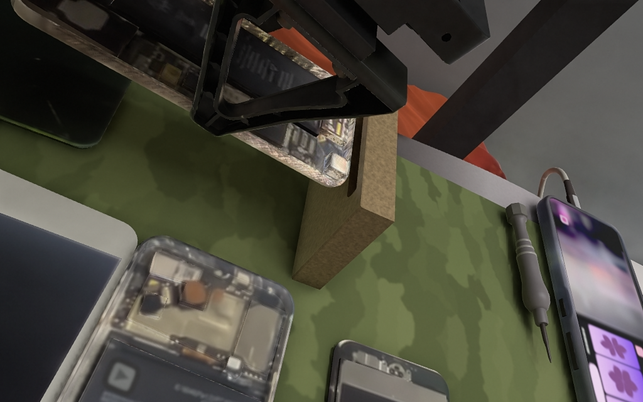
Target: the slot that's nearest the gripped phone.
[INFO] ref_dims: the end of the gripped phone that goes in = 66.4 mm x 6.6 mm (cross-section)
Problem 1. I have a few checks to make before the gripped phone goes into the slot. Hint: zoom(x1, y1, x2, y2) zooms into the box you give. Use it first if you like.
zoom(50, 0, 440, 390)
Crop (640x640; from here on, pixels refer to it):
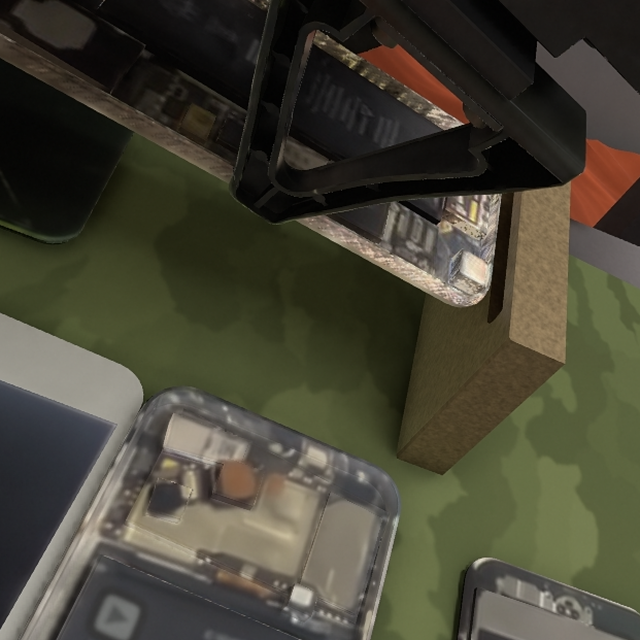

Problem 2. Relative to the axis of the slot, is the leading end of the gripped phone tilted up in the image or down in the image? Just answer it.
Down

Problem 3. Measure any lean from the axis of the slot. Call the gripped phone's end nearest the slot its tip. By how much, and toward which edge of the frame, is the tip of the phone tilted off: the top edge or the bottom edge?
5.3° toward the bottom edge

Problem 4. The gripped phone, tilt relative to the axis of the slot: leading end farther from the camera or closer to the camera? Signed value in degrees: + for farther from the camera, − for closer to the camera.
4.1

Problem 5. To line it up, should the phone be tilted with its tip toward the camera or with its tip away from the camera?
Tilt it 4.1° with its tip toward the camera.

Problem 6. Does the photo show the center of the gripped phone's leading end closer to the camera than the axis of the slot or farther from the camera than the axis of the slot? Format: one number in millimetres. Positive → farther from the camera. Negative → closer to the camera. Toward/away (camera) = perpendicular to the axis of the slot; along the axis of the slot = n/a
0.9

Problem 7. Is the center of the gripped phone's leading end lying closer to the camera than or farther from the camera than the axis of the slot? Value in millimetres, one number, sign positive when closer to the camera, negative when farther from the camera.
-0.9

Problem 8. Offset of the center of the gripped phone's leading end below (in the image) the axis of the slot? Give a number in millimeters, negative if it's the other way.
1.3

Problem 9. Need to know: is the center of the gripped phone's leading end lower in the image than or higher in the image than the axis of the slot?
Lower

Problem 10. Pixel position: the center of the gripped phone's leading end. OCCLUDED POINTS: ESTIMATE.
(493, 230)

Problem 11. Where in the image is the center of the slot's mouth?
(503, 230)

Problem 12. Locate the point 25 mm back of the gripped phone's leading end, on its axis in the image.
(419, 185)

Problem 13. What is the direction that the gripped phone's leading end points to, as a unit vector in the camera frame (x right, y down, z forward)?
[0.82, 0.44, 0.36]

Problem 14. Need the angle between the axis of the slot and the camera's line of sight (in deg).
73.0

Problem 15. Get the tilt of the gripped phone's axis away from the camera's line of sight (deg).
69.6

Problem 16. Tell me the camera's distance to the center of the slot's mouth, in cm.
23.3 cm

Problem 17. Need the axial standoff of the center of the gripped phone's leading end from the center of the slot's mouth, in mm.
2.4

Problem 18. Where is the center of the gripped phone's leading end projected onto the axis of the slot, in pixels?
(496, 226)

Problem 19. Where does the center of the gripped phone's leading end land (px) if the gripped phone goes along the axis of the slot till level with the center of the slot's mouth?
(501, 234)
